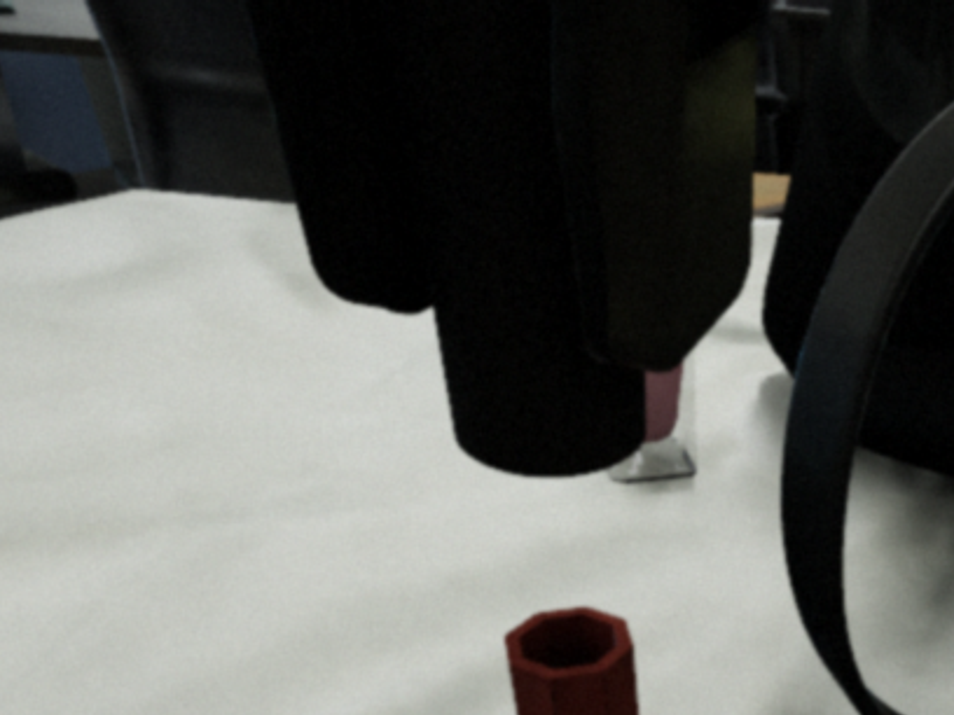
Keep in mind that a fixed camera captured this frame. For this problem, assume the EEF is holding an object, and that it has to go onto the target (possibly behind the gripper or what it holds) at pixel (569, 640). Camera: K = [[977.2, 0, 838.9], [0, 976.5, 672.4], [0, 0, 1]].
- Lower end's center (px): (552, 430)
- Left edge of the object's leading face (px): (454, 433)
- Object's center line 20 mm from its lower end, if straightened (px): (524, 190)
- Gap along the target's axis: 19.9 mm
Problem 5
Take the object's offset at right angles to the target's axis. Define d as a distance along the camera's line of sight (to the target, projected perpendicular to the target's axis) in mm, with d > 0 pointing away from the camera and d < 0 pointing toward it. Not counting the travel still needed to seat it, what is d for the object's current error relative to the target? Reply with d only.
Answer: 4.8
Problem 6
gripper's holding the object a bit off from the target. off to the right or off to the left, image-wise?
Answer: to the right
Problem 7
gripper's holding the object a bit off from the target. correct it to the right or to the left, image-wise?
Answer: to the left
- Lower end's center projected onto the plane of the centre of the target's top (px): (574, 614)
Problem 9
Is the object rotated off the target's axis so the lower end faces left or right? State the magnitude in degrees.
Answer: 1.1 degrees left
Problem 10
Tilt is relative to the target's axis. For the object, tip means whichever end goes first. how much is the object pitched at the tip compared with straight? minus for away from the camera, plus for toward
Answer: -6.8°
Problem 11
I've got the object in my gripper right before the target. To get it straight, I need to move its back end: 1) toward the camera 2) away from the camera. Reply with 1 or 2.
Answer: 2
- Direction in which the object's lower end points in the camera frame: [-0.11, 0.74, 0.67]
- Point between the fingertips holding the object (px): (549, 295)
